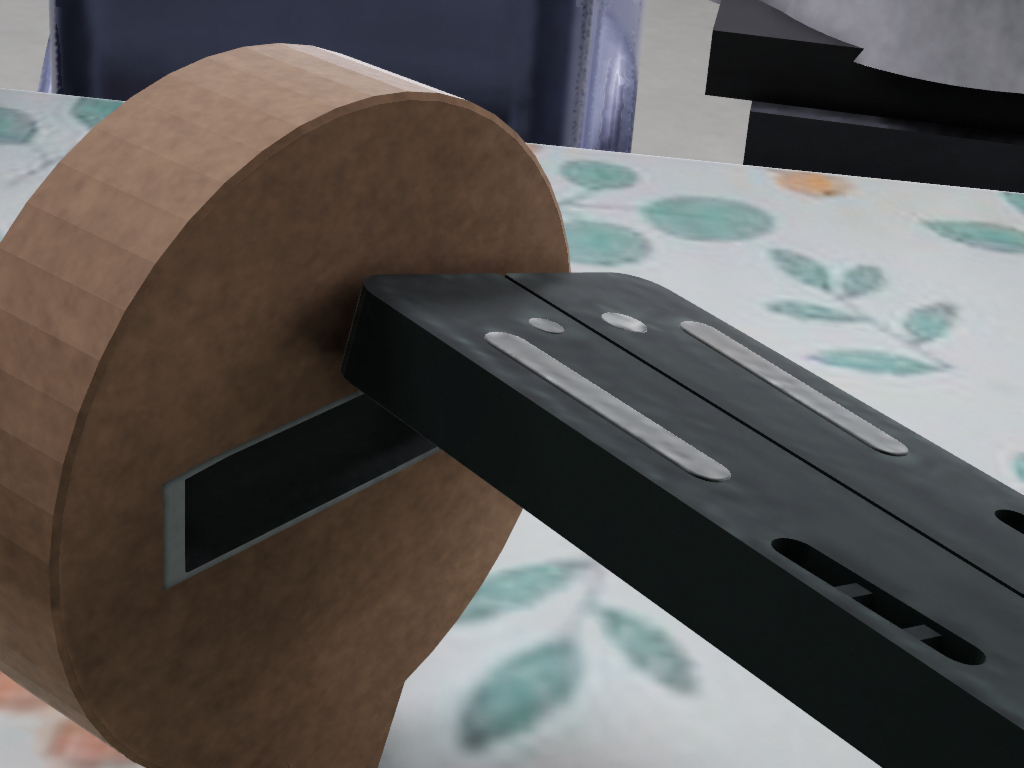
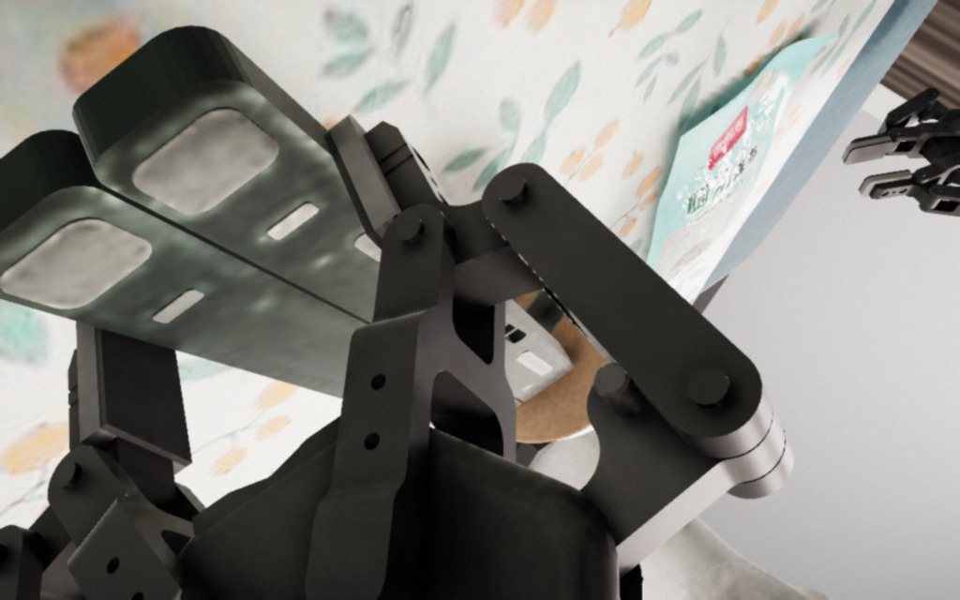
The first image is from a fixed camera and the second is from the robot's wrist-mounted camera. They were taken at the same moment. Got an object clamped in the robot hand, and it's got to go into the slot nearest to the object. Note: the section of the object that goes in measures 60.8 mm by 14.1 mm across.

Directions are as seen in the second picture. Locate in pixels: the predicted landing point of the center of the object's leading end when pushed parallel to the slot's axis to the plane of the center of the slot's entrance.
(520, 390)
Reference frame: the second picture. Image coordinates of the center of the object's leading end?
(516, 390)
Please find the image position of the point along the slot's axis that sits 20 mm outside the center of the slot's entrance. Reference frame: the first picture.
(445, 500)
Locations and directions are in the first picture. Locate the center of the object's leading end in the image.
(488, 314)
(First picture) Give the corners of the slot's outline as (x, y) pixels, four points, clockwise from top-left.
(185, 476), (486, 337), (479, 425), (185, 573)
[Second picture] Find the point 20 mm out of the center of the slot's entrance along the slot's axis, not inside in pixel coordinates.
(514, 328)
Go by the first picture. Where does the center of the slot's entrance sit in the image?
(344, 448)
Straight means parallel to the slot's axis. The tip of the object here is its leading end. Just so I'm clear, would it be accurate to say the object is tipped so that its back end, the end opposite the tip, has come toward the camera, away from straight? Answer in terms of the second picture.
Yes
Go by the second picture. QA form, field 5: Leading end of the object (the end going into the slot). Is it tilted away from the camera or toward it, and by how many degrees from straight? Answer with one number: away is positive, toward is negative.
4°
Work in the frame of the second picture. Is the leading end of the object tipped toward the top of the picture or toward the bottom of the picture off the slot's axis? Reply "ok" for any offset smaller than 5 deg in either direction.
Down
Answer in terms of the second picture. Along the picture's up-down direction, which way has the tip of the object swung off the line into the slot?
Downward
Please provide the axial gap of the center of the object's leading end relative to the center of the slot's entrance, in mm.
6 mm
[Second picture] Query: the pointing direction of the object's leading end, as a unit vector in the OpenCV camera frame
[0.32, 0.25, 0.91]
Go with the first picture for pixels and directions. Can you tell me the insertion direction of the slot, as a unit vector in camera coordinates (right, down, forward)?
[-0.76, -0.35, 0.55]
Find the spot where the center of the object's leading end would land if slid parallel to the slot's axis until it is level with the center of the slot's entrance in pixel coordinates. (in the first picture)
(459, 302)
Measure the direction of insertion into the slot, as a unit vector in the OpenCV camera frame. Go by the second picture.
[0.40, 0.11, 0.91]
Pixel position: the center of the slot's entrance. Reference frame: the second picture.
(529, 331)
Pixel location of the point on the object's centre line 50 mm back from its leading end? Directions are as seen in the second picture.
(484, 373)
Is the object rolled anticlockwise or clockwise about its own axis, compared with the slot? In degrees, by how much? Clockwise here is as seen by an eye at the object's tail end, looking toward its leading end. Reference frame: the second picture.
Clockwise, 13 deg
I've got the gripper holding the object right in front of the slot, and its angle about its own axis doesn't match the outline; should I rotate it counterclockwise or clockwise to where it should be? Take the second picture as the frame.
Rotate it 13° counterclockwise.
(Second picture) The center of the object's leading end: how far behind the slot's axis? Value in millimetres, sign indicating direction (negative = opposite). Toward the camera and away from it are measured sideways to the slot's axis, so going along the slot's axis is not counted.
1
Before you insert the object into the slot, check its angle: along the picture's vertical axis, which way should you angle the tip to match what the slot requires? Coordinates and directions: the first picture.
Down
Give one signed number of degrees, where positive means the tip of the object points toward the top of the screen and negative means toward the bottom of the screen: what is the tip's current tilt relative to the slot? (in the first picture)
7
